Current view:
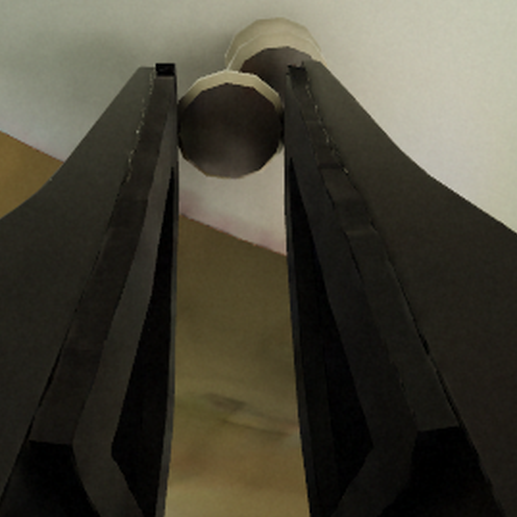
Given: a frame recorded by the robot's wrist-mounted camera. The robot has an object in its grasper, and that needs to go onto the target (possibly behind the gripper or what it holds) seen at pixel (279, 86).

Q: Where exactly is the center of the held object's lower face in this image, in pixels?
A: (230, 122)
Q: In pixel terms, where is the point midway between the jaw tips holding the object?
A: (230, 98)
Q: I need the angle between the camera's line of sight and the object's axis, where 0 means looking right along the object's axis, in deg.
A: 17
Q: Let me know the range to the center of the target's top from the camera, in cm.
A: 11.3 cm
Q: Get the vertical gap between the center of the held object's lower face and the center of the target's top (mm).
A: 9.3
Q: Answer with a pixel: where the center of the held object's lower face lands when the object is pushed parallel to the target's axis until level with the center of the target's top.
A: (228, 90)
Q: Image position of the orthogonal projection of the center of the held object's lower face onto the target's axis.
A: (284, 117)
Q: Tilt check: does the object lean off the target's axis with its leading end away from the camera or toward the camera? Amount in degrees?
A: 15 degrees away
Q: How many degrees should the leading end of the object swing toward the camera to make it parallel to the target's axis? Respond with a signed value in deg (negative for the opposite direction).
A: 15
